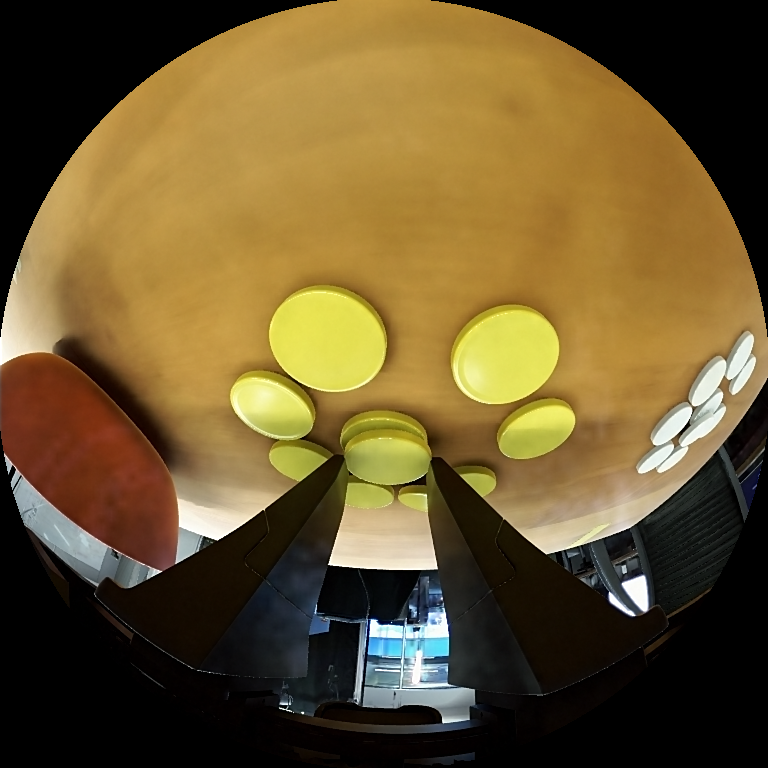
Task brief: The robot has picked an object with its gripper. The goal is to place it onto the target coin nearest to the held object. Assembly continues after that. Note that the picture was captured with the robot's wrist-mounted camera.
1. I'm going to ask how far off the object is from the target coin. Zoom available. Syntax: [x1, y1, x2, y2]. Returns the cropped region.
[310, 360, 470, 520]
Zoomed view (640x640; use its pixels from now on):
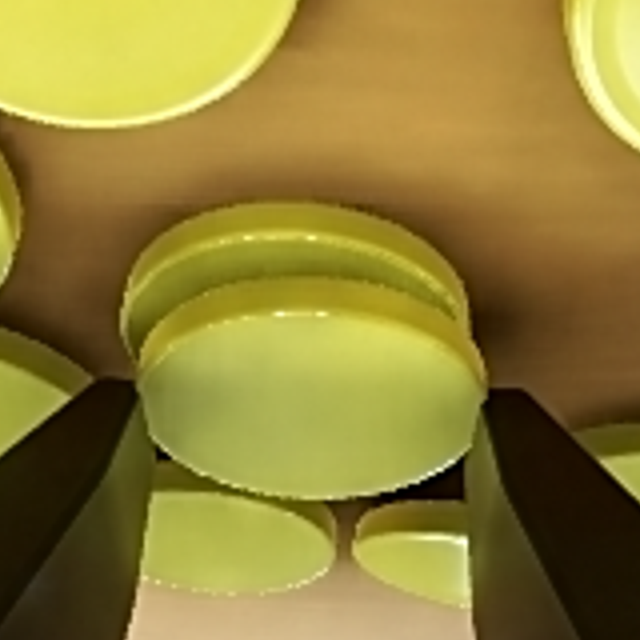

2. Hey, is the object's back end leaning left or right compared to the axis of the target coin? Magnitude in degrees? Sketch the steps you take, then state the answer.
Leading end at [311, 382]
10 mm back along its center line: [306, 488]
If it were straight, that would be at [304, 488]
The difference has a component of 2.0 px right
At about 13.08 px/mm, that's 2.0 / 13.08 = 0.2 mm
Its back end leans asin(0.2 / 10) = 1° that way, so its leading end points left
Final answer: 1° right

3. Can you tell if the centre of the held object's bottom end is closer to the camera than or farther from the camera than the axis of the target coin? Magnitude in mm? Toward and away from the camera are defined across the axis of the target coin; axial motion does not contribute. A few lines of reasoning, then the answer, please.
Leading end at [311, 382], target coin at [293, 350]
Gap along the axis ≈ 1.1 mm
Pushed straight on, it lands at [312, 370]
Its miss has a component of 18.9 px farther from the camera
Scale that way ≈ 6.85 px/mm
Offset = 18.9 / 6.85 = 2.8 mm
Final answer: 2.8 mm farther
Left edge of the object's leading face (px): [139, 370]
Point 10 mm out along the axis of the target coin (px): [284, 457]
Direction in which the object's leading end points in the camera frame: [0.05, -0.65, 0.76]
